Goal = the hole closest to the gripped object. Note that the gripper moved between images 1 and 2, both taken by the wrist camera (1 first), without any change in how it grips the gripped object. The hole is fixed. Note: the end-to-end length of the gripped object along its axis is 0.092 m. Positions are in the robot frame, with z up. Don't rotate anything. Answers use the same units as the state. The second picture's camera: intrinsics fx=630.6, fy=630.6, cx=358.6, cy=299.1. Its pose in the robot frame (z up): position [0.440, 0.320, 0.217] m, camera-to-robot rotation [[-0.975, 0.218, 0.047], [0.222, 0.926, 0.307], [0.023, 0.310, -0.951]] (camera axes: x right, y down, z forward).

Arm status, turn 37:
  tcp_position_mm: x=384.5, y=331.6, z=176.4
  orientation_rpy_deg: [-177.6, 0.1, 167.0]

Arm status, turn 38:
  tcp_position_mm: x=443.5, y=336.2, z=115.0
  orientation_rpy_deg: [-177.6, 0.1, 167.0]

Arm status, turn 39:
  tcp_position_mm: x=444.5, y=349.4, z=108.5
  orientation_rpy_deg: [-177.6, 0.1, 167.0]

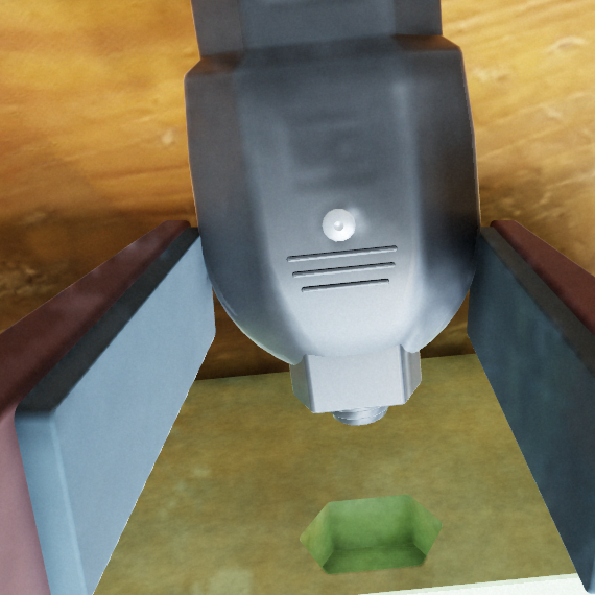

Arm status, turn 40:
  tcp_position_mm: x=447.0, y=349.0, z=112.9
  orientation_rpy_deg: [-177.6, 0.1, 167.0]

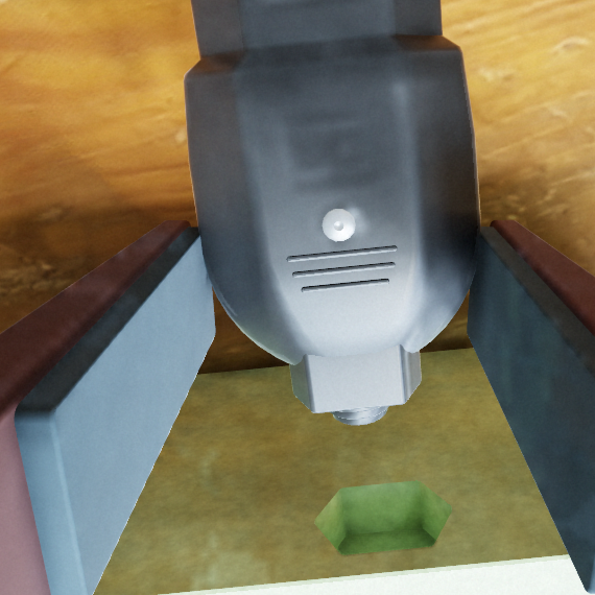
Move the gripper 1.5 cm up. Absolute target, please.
x=447.0, y=349.0, z=127.9
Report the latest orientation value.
[-177.6, 0.1, 167.0]
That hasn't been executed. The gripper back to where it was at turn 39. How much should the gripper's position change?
x=-2.5, y=0.4, z=-4.4
